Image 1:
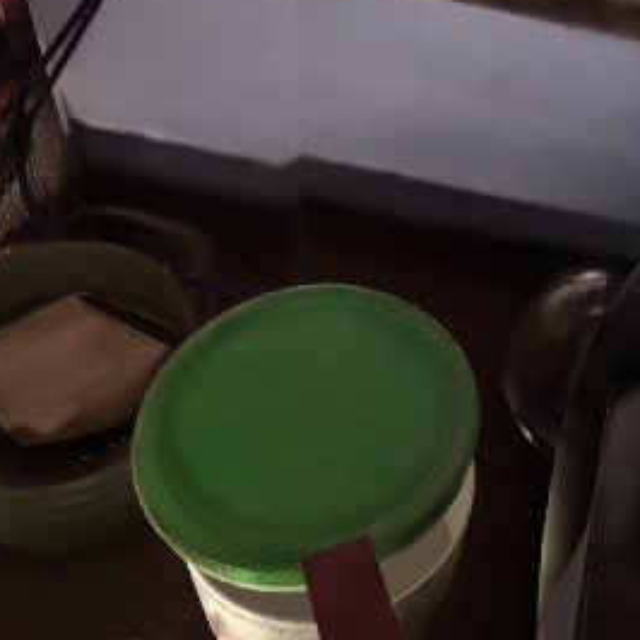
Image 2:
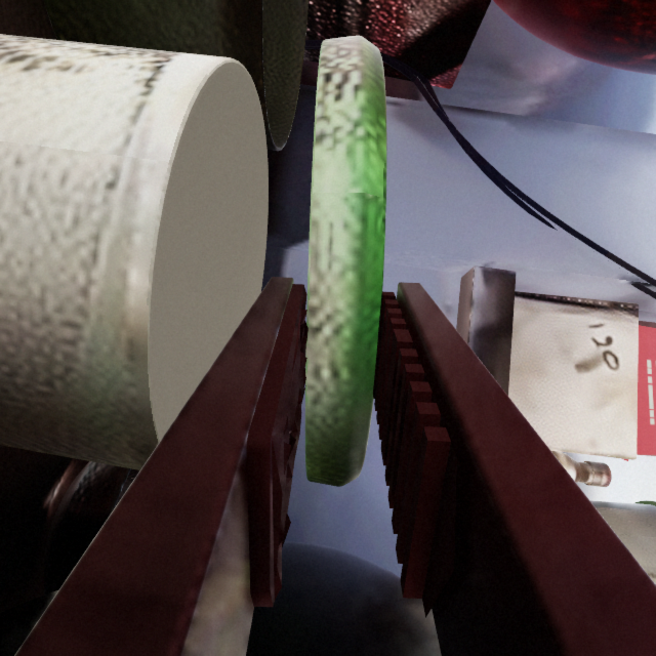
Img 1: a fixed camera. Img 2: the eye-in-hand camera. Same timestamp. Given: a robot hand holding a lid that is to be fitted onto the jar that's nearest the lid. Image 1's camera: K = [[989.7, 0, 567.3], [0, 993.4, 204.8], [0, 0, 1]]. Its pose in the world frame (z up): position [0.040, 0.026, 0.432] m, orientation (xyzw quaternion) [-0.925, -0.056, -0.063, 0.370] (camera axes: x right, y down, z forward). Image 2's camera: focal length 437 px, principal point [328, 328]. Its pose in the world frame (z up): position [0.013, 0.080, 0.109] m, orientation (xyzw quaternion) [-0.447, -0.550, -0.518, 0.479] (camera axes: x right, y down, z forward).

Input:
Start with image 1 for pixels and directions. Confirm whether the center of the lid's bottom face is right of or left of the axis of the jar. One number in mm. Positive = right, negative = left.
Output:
-4.7
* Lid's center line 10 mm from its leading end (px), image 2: [350, 275]
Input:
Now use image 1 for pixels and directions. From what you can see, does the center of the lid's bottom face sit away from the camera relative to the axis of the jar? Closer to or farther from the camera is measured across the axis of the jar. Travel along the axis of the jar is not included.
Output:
Yes
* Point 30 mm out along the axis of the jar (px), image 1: [327, 434]
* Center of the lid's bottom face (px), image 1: [313, 430]
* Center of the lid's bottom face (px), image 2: [317, 273]
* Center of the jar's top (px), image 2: [231, 279]
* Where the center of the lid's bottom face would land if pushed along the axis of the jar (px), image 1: [315, 464]
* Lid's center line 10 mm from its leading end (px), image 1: [309, 415]
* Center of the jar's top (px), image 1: [328, 475]
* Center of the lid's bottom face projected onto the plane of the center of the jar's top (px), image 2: [236, 262]
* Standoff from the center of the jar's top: 24.6 mm
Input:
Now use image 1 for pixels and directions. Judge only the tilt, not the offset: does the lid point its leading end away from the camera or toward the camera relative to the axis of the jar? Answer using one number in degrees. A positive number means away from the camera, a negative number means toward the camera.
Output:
-2
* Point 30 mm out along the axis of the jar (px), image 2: [331, 293]
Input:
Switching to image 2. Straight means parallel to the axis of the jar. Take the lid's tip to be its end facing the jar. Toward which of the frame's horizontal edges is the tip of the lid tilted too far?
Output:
Toward the bottom edge
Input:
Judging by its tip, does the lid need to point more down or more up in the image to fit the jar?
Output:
up
